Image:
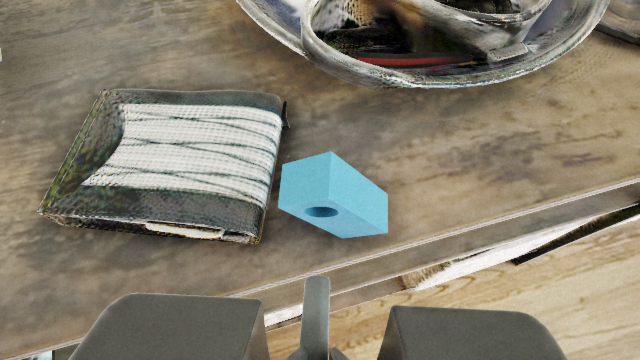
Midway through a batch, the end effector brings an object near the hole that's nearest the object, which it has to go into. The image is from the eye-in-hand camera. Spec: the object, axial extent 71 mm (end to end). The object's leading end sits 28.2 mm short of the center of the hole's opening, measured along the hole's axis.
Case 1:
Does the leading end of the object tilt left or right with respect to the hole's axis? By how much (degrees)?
0°

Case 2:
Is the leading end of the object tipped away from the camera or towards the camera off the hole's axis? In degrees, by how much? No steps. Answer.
away, 10°

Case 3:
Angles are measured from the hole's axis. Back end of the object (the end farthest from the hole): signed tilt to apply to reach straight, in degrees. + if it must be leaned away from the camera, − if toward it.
10°

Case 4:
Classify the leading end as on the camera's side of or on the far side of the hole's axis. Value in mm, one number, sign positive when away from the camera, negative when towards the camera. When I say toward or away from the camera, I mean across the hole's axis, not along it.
6.7

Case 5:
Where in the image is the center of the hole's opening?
(321, 212)

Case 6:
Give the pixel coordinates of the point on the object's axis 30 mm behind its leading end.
(313, 350)

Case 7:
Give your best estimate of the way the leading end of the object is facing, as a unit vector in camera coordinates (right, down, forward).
[0.05, -0.83, 0.55]

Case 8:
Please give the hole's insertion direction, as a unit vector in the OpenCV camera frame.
[0.06, -0.91, 0.40]

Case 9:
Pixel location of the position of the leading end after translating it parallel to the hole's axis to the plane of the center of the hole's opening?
(321, 216)

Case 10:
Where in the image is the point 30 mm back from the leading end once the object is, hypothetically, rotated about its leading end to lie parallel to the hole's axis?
(313, 351)
